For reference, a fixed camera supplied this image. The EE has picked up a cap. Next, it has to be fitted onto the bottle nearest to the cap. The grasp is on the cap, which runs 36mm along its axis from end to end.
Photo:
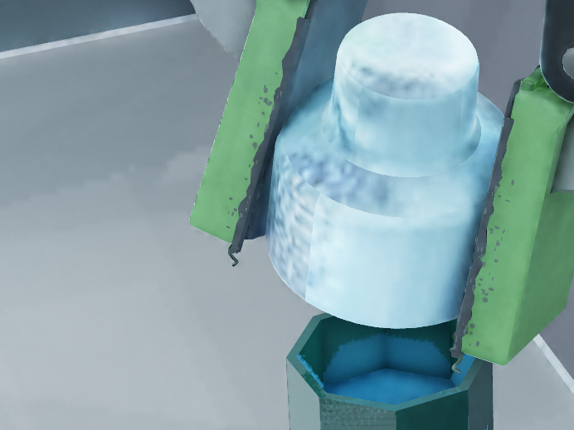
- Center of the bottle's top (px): [388, 352]
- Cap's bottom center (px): [388, 249]
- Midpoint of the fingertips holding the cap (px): [367, 279]
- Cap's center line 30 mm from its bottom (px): [405, 84]
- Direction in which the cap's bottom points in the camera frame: [-0.04, 0.77, 0.64]
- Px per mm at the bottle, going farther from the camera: 3.9
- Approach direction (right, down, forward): [0.06, 0.86, 0.50]
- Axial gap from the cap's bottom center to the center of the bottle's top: 16.3 mm
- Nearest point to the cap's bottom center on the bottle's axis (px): [385, 256]
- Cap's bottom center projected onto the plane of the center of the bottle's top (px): [391, 345]
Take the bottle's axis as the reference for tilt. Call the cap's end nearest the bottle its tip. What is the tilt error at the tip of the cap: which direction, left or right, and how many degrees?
Left, 6°
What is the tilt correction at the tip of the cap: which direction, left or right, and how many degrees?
Right, 6°
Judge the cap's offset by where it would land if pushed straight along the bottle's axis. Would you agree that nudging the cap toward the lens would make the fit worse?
No
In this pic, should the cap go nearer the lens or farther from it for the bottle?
Nearer
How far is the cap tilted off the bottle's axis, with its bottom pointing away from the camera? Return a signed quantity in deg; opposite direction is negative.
10
